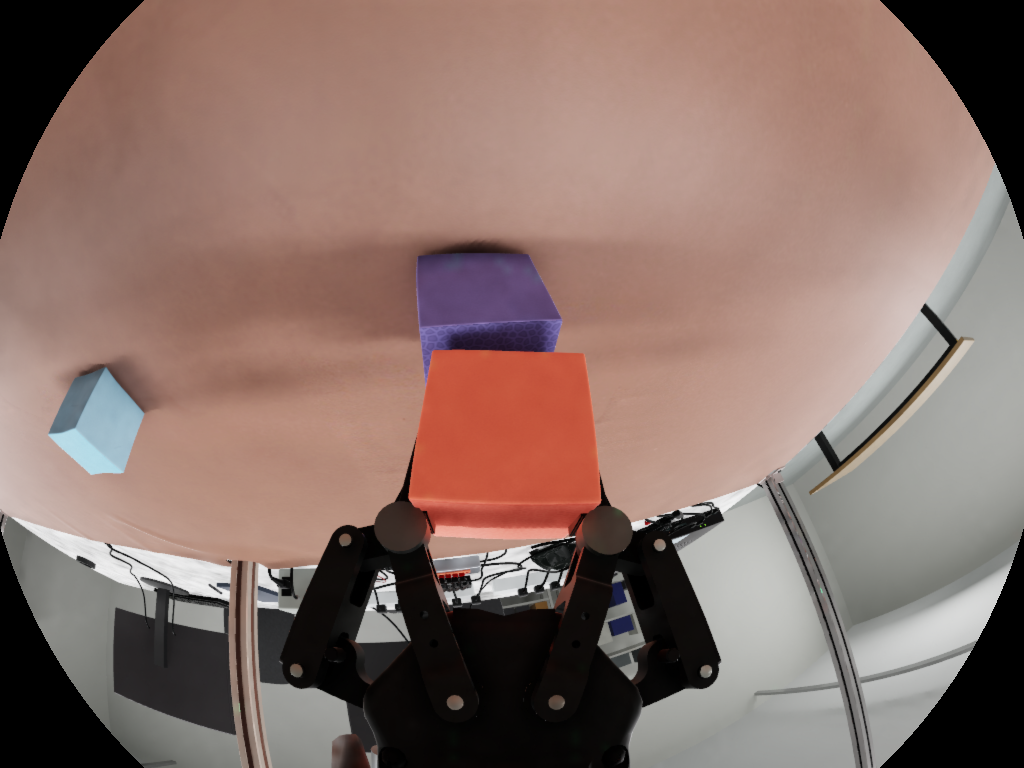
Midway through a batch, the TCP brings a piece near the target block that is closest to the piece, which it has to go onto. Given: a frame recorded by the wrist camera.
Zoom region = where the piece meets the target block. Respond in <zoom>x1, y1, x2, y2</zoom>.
<zoom>380, 270, 720, 610</zoom>
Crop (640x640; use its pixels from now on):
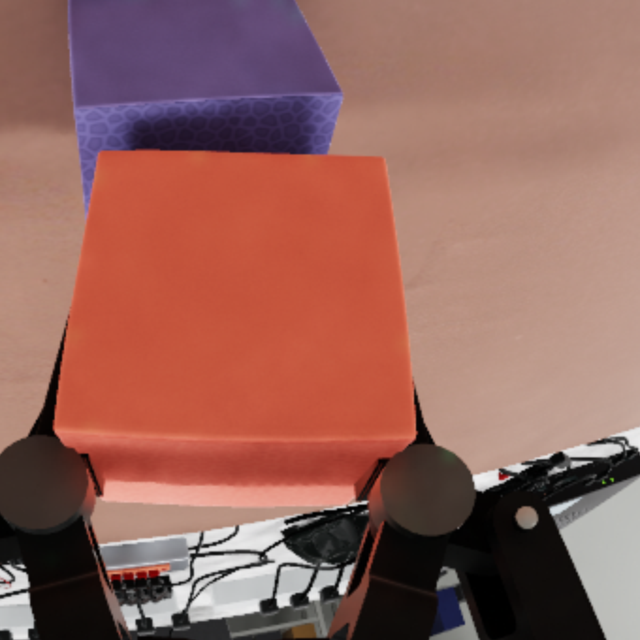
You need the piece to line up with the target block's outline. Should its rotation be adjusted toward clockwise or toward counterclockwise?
It should be adjusted toward clockwise.
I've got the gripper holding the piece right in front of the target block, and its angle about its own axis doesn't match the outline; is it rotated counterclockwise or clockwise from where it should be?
It's rotated 3° counterclockwise from where it should be.
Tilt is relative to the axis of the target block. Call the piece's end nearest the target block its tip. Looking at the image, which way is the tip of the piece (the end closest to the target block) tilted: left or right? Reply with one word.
right
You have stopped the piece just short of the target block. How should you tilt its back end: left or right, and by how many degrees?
Right, 12°
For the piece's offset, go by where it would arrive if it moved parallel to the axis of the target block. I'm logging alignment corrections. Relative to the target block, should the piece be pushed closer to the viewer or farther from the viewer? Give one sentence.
It should be pushed closer to the viewer.
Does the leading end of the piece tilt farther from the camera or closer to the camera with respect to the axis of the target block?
Closer
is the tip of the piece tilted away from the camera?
no
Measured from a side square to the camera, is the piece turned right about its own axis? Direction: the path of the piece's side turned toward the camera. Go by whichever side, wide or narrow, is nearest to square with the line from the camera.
Yes
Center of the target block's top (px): [205, 195]
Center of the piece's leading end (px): [234, 230]
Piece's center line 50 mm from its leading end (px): [232, 433]
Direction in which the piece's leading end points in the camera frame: [0.00, -0.82, 0.57]
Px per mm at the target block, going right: 4.1
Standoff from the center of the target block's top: 9.7 mm
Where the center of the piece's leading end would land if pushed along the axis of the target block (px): [227, 200]
